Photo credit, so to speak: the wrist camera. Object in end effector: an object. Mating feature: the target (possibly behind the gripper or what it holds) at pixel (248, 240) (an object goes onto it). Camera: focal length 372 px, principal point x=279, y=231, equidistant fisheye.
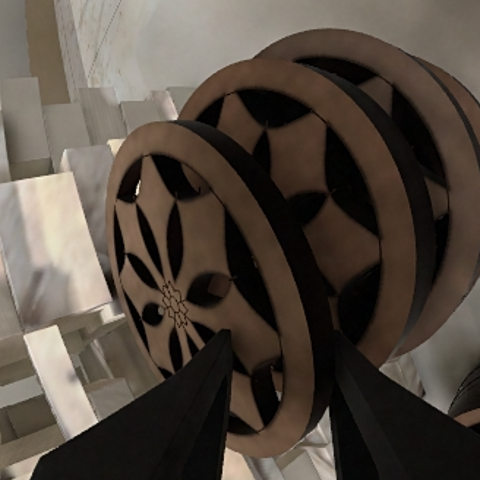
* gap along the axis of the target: 19.3 mm
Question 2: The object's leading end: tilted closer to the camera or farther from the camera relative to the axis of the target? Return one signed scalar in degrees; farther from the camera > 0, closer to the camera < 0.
-1
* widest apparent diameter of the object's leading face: 343 px
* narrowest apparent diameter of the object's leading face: 181 px
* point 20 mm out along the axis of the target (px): x=206, y=252
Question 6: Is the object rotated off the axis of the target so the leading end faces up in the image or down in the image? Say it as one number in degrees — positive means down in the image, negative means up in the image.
-1
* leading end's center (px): x=194, y=296
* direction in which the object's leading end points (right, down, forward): [0.69, -0.23, 0.69]
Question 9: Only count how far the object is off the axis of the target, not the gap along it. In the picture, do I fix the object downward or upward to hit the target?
Fix it upward in the picture.
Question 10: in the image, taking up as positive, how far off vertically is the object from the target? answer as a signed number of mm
-14.2 mm
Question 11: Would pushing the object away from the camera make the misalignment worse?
Yes
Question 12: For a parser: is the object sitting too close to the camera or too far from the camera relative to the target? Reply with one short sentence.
It is too far from the camera.
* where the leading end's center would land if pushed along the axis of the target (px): x=232, y=282
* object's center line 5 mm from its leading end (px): x=184, y=300
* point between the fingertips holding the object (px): x=279, y=344
